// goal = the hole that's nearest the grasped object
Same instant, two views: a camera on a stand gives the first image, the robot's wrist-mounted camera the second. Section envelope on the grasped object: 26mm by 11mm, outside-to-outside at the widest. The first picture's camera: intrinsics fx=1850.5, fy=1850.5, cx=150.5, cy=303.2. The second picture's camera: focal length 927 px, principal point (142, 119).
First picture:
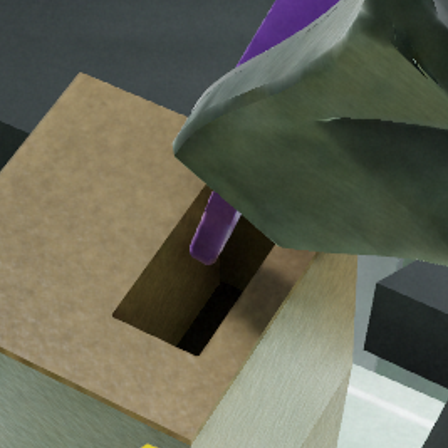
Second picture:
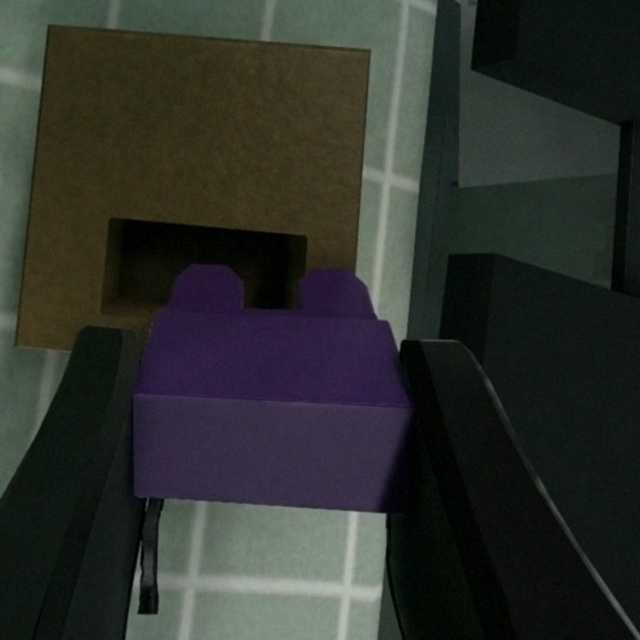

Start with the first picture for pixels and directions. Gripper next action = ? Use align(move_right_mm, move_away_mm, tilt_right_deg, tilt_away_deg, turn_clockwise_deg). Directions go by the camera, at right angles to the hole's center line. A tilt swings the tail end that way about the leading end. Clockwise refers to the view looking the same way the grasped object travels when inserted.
align(-4.4, -8.2, -12, 11, 4)
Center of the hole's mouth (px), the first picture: (207, 261)
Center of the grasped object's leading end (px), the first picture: (234, 199)
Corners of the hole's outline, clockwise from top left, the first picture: (215, 171), (300, 207), (198, 357), (110, 316)
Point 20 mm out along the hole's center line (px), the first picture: (201, 173)
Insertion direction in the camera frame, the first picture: [0.06, 0.56, 0.83]
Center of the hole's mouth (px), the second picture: (203, 275)
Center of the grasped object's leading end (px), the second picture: (269, 278)
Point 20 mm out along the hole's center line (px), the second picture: (203, 284)
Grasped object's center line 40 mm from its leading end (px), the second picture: (270, 416)
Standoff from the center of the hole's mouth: 3.3 mm
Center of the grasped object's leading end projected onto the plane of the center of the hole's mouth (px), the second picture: (267, 276)
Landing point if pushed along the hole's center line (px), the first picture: (235, 213)
